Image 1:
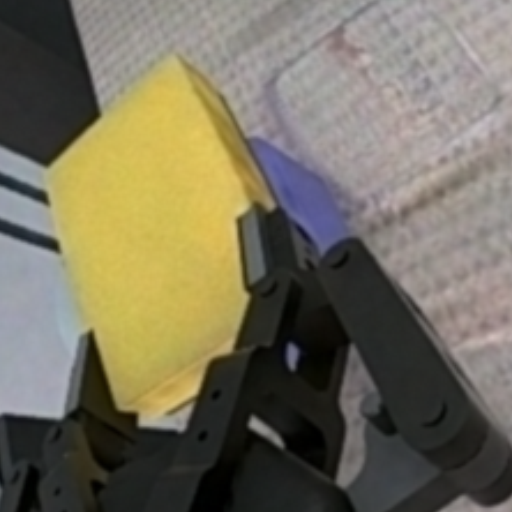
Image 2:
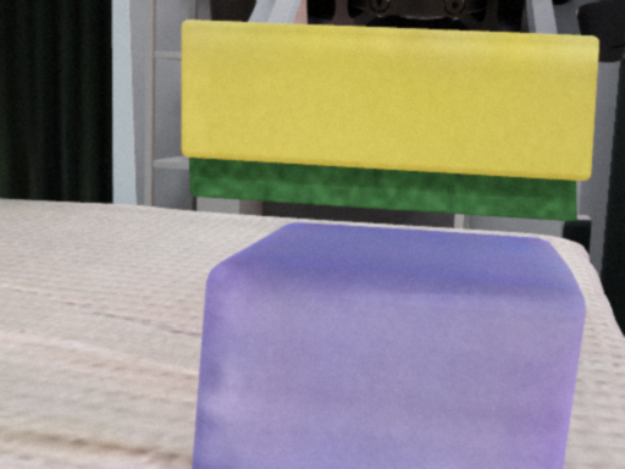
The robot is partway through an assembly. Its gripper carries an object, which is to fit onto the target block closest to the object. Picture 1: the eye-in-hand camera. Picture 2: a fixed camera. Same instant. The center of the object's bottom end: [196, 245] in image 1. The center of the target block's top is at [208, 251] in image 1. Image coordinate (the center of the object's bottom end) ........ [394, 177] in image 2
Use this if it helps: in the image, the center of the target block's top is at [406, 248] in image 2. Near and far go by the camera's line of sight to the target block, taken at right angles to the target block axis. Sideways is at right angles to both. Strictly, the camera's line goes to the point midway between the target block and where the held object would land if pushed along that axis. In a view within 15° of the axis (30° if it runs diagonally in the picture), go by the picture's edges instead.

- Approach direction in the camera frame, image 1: [0.56, 0.23, 0.79]
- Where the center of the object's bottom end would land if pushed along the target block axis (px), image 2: [390, 243]
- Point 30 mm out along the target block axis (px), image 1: [156, 228]
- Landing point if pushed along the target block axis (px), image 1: [220, 256]
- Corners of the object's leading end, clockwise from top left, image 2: [183, 196], [286, 151], [530, 165], [581, 223]
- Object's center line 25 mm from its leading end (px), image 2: [401, 63]
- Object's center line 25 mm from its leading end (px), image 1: [148, 224]
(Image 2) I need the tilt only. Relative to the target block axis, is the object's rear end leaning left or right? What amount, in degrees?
Right, 1°
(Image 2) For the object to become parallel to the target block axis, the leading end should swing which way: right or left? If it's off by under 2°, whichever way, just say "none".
none
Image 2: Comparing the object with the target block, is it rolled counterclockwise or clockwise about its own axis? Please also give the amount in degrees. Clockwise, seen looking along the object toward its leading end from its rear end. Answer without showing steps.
Counterclockwise, 3°
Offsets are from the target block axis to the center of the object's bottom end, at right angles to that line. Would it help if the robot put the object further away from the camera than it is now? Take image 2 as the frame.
No
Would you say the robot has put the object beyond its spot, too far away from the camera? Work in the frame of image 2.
Yes
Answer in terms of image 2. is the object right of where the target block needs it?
no
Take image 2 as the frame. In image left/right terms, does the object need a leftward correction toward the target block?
No
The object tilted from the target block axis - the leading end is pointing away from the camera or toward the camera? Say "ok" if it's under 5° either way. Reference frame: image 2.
ok
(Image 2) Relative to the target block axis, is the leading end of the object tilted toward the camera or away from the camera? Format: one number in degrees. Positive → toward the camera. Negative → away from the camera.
-1
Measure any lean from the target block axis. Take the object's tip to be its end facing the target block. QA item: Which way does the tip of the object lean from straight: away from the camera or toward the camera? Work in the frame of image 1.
The tip leans 2° toward the camera.
